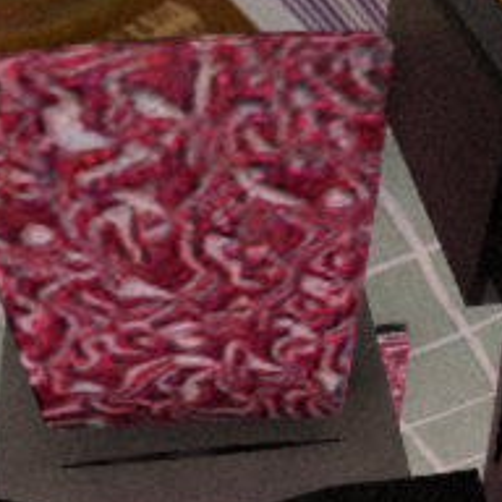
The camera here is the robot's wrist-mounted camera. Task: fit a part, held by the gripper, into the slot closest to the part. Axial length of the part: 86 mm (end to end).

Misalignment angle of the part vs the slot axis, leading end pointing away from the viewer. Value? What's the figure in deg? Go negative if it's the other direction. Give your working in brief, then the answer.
If it were straight, the part would be seen about 31° from end-on
It's seen about 30° from end-on
Its back end leans 31 - 30 = 1° toward the viewer, so its leading end points away from the viewer
=> +1
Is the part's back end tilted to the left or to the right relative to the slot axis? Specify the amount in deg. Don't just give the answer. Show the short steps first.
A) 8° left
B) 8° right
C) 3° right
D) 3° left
Leading end at [194, 424]
50 mm back along its center line: [178, 251]
If it were straight, that would be at [161, 248]
The difference has a component of 16.1 px to the right
At about 6.85 px/mm, that's 16.1 / 6.85 = 2.4 mm
Its back end leans asin(2.4 / 50) = 3° that way, so its leading end points to the left
=> C
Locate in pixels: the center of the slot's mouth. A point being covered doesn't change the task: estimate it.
[199, 452]
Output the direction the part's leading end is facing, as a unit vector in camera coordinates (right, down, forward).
[0.03, 0.75, 0.66]
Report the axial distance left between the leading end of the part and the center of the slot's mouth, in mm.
11.3
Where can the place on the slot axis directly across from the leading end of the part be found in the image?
[193, 424]
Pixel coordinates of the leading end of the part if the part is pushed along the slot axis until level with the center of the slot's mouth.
[200, 452]
